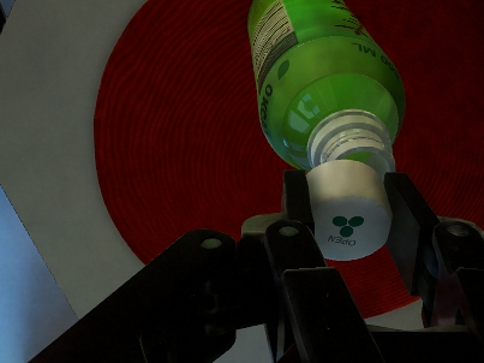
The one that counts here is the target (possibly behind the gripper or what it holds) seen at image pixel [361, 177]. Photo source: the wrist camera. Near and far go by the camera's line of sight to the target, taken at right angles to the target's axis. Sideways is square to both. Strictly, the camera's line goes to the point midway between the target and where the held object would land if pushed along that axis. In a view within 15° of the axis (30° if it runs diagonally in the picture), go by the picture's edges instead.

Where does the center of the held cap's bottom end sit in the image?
(340,192)
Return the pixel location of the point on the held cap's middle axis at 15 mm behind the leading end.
(346,224)
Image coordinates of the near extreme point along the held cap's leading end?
(326,160)
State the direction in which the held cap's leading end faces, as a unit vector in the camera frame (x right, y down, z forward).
[-0.03, -0.53, 0.85]
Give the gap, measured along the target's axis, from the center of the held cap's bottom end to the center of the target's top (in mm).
5.5 mm
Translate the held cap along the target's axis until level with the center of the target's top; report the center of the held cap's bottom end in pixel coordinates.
(337,183)
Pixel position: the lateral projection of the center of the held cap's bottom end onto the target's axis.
(364,185)
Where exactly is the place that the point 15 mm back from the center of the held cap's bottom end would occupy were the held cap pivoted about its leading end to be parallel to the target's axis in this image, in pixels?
(349,220)
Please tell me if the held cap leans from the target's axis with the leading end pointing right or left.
Right
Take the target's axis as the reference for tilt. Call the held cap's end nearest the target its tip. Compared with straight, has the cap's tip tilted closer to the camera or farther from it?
Closer to the camera.
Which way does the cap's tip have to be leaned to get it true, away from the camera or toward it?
Away
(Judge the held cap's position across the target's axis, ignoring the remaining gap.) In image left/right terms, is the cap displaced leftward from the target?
Yes
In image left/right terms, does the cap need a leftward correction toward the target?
No
